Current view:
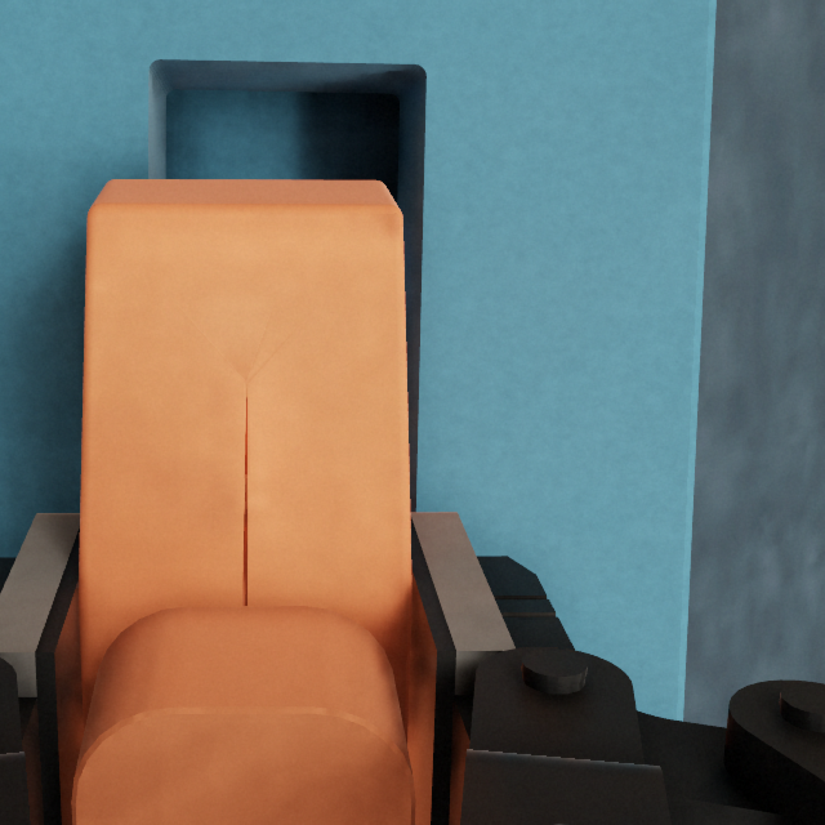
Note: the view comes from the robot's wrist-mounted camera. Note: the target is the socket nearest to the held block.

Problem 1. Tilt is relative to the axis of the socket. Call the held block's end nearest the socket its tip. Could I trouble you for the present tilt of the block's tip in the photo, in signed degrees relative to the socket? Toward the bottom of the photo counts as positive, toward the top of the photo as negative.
-11°
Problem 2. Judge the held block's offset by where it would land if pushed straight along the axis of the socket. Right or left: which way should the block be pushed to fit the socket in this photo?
It should be pushed to the right.
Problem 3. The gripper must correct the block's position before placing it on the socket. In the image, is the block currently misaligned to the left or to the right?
To the left
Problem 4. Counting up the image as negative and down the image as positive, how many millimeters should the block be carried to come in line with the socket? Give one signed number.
-13 mm
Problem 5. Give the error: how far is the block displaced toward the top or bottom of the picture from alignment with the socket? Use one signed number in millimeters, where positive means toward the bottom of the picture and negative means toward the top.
+13 mm
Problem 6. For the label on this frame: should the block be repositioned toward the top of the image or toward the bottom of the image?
Top
